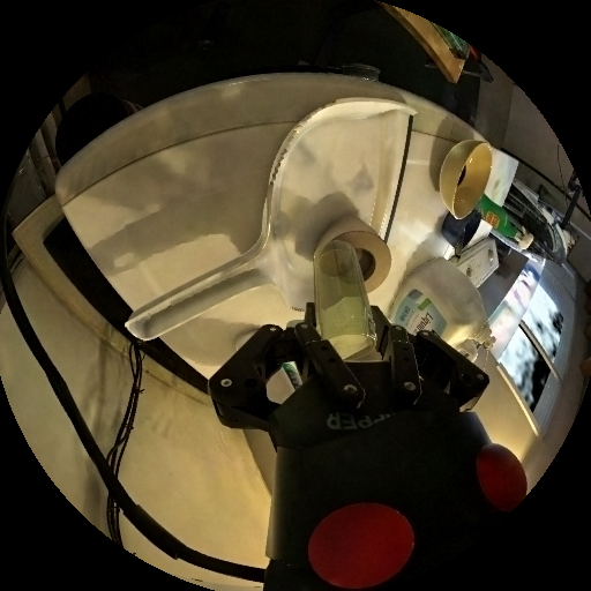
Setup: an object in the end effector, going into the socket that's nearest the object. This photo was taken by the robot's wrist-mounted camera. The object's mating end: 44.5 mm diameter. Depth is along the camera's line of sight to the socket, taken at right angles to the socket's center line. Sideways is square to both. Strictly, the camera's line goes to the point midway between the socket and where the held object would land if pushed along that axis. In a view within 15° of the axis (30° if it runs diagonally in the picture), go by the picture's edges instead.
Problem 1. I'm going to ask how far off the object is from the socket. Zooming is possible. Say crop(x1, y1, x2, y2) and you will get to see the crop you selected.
crop(230, 190, 430, 390)
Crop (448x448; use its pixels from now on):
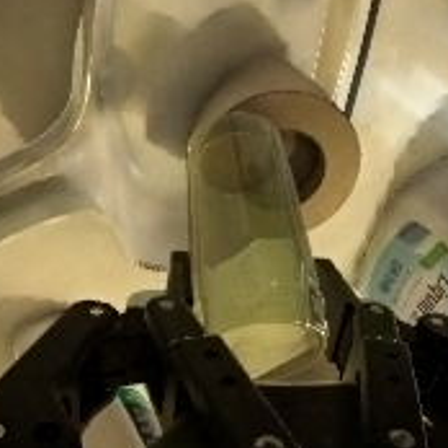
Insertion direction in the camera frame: [0.03, -0.61, 0.79]
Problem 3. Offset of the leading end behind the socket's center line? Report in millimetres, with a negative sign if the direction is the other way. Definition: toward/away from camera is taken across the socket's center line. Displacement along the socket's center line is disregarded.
-21.4
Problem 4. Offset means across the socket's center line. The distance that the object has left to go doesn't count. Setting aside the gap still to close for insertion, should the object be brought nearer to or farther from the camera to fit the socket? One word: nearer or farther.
farther
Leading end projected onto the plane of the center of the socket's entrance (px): (233, 146)
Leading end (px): (234, 151)
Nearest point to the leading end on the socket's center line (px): (283, 177)
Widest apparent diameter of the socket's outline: 93 px
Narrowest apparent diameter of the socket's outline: 79 px
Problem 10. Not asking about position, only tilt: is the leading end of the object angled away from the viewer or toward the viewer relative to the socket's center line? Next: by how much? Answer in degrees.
9° toward
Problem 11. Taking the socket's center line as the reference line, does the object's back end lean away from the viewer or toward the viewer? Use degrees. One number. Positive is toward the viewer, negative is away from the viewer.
-9
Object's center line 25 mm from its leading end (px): (240, 188)
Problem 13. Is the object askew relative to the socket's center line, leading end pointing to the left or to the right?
Right
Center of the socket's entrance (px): (281, 171)
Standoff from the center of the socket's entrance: 4.8 mm
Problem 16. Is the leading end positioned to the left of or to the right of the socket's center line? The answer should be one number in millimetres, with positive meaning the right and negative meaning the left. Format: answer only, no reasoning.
-17.5
